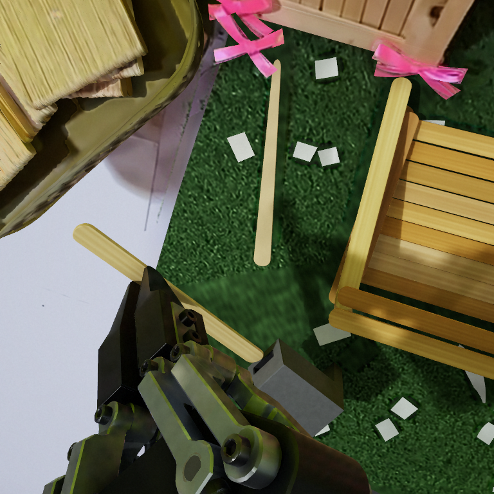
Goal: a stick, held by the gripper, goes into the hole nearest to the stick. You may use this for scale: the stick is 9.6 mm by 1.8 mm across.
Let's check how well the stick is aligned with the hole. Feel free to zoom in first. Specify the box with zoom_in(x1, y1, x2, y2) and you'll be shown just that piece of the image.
zoom_in(200, 300, 300, 400)
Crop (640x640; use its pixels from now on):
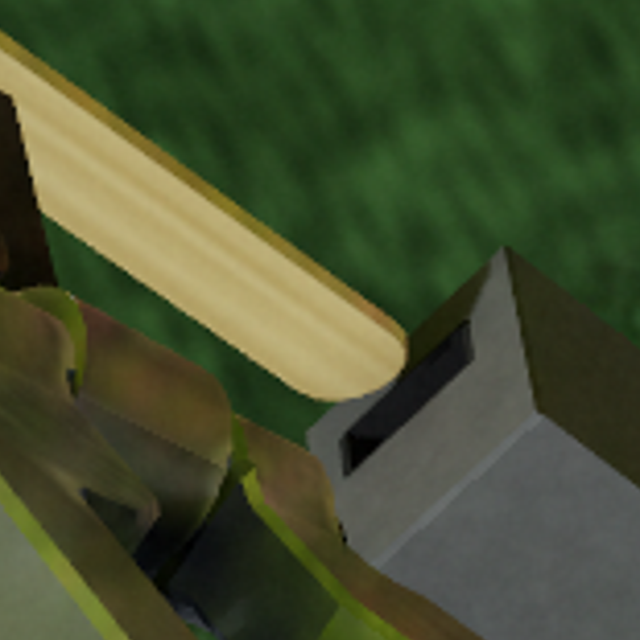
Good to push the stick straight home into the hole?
No. Tilt the stick's back end 16° to the far side, pivoting on its leading end. Twist it 12° counterclockwise, as seen from its back end. Then slide it straight in.
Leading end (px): (380, 380)
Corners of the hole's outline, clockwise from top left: (347, 432), (460, 326), (467, 363), (350, 471)
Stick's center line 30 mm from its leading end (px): (120, 194)
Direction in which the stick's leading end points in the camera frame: [0.63, 0.57, 0.53]
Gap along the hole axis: 2.5 mm
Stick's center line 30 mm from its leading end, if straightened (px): (82, 156)
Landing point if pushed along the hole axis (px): (403, 398)
